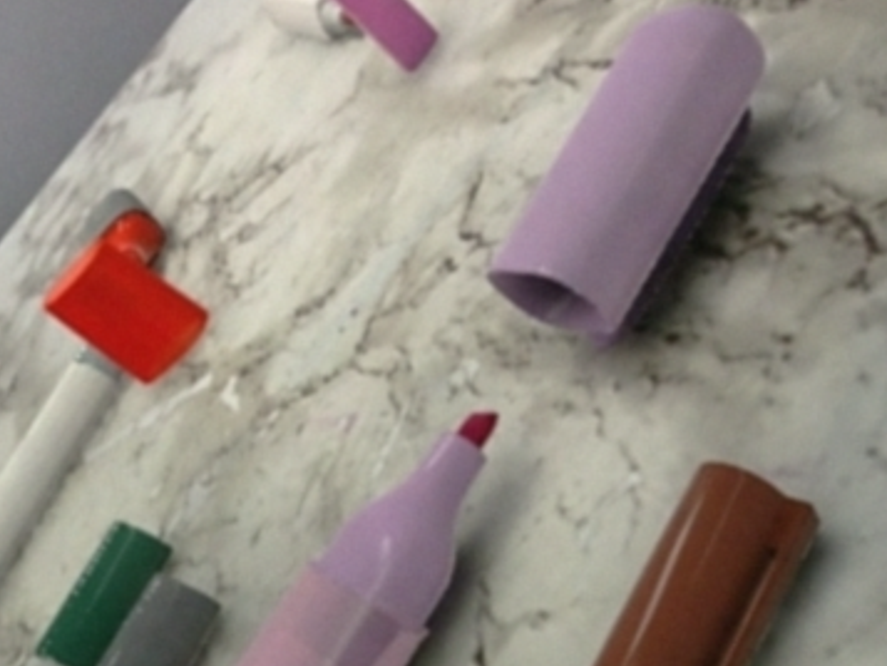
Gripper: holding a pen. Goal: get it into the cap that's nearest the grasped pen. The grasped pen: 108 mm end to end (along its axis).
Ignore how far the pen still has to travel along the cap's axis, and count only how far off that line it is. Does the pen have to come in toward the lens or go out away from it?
in

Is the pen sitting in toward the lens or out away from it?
out

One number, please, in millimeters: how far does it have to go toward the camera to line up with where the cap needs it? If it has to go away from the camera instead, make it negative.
+4.7 mm

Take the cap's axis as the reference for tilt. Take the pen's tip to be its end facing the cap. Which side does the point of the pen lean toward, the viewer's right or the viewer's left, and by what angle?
The viewer's right, 3°
